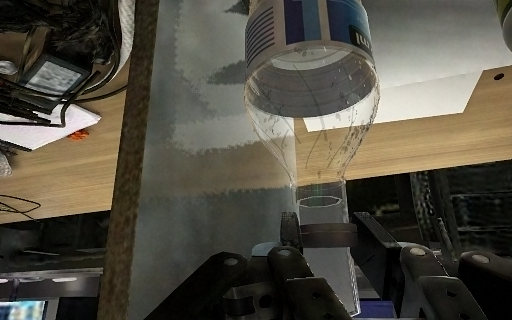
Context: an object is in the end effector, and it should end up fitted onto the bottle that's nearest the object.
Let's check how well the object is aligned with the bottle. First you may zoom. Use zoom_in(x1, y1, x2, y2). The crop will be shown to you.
zoom_in(270, 180, 370, 280)
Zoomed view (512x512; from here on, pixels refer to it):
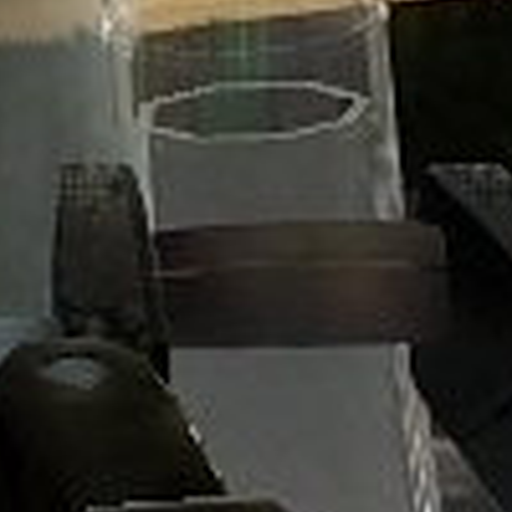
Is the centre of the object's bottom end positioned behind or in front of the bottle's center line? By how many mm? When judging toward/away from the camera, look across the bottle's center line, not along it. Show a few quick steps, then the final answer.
Leading end at x=288, y=233, bottle at x=249, y=113
Gap along the axis ≈ 10.0 mm
Pushed straight on, it lands at x=278, y=122
Its miss has a component of 10.7 px away from the viewer
Scale that way ≈ 2.73 px/mm
Offset = 10.7 / 2.73 = 3.9 mm
So: Behind, 3.9 mm
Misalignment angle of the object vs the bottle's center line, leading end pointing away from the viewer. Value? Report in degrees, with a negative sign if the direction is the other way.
-6
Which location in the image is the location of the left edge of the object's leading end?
x=137, y=238
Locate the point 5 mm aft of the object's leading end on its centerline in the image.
x=292, y=291
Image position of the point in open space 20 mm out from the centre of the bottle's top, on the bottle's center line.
x=269, y=345
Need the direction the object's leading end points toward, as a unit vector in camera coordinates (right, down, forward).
[-0.02, -0.97, 0.25]
